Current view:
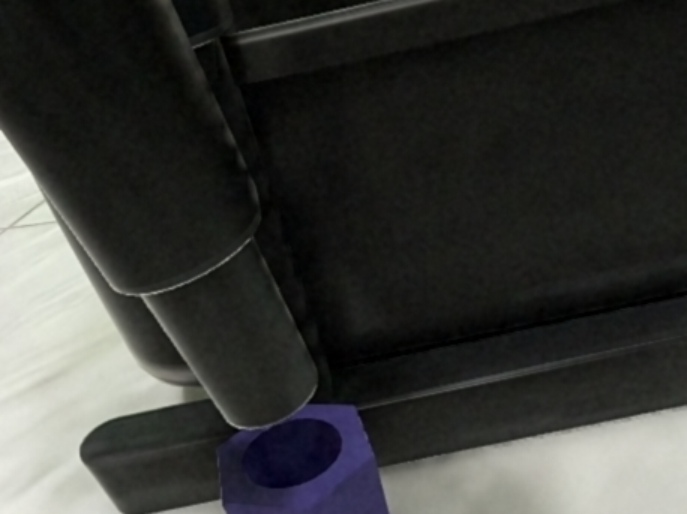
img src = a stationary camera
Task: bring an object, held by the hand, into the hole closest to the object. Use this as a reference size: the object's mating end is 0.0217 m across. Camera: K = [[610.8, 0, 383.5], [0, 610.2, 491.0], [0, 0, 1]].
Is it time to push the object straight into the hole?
Not yet. Swing the object's top 8 degrees right, pivoting on its leading end. Then slide it straight in.
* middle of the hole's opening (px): (291, 451)
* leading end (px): (271, 394)
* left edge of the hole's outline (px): (242, 469)
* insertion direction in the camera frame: [0.18, 0.69, 0.70]
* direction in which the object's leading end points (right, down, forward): [0.30, 0.63, 0.71]
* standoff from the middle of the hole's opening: 16.0 mm
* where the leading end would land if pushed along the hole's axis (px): (293, 451)
